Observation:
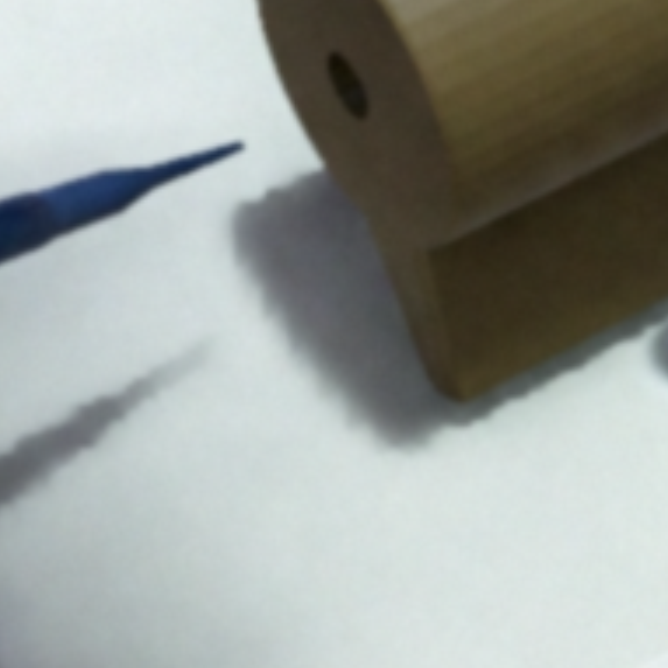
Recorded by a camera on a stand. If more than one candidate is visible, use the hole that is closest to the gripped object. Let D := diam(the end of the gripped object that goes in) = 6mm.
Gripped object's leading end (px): (241, 145)
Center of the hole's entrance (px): (347, 86)
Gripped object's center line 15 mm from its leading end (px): (125, 187)
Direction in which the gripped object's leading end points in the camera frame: [0.85, -0.30, 0.43]
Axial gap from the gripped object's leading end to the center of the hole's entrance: 10.8 mm
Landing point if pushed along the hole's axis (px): (329, 102)
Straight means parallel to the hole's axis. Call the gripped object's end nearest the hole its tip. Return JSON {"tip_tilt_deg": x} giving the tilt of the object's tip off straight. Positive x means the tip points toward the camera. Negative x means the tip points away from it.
{"tip_tilt_deg": -16.9}
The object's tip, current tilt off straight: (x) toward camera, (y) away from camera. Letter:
y
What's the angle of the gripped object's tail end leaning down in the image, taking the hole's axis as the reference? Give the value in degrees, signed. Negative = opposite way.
-5.2
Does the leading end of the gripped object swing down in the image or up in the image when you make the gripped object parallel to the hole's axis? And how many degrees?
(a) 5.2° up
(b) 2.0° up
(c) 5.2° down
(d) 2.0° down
a
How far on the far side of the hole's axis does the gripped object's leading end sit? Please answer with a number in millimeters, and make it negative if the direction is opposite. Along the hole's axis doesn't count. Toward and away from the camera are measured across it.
6.9
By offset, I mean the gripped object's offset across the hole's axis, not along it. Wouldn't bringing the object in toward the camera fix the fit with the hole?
Yes
